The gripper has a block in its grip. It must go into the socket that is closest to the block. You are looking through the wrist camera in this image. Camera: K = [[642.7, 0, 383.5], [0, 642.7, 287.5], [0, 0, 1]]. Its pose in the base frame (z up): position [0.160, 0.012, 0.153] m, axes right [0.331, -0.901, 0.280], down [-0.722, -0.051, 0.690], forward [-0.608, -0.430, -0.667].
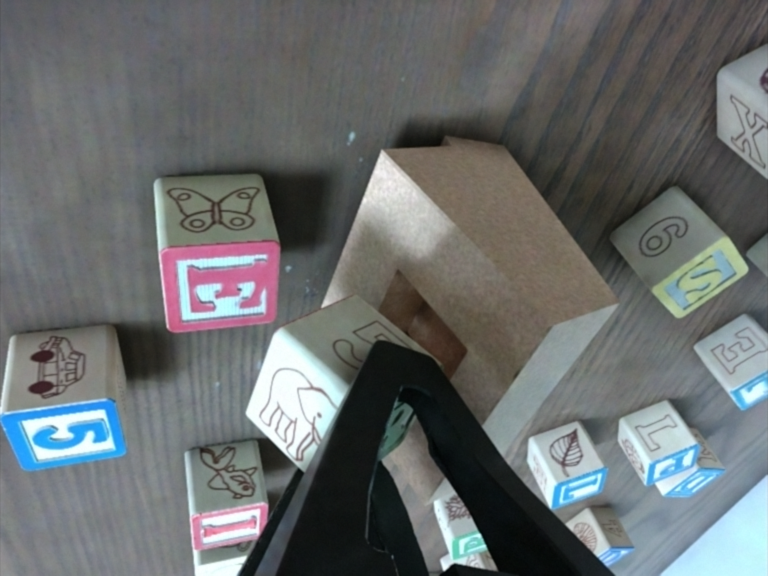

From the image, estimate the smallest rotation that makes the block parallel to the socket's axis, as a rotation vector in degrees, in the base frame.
[-14, -2, 5]
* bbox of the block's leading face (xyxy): [323, 291, 447, 443]

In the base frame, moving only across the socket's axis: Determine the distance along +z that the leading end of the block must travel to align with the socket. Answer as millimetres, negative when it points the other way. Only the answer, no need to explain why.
-2
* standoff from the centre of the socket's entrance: 11 mm
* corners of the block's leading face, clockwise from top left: (357, 291), (447, 364), (402, 443), (323, 373)
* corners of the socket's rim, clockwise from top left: (397, 268), (468, 350), (422, 425), (362, 345)
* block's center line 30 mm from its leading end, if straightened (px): (280, 401)

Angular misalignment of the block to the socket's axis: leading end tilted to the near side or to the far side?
far side

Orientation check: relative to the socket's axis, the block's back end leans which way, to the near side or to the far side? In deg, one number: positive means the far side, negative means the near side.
-11.6
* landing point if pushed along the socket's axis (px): (412, 358)
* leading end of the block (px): (380, 368)

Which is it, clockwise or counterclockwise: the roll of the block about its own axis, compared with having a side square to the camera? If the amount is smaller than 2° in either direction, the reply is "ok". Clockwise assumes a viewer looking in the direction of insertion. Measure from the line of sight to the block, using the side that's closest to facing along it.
counterclockwise

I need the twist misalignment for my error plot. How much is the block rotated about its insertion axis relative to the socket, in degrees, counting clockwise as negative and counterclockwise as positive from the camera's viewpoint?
3.1°

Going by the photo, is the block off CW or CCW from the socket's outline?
It's off 3.1° CCW.
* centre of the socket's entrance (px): (410, 347)
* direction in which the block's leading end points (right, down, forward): [0.58, -0.26, 0.77]
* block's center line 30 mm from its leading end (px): (302, 416)

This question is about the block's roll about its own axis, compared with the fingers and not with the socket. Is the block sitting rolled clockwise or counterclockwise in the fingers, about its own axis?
counterclockwise

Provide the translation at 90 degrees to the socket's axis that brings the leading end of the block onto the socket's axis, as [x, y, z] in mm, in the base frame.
[1.9, 0.8, -2.3]

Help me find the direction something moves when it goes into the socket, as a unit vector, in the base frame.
[0.00, -0.95, -0.32]

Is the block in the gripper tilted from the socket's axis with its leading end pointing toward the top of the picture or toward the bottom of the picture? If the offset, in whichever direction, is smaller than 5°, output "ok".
up
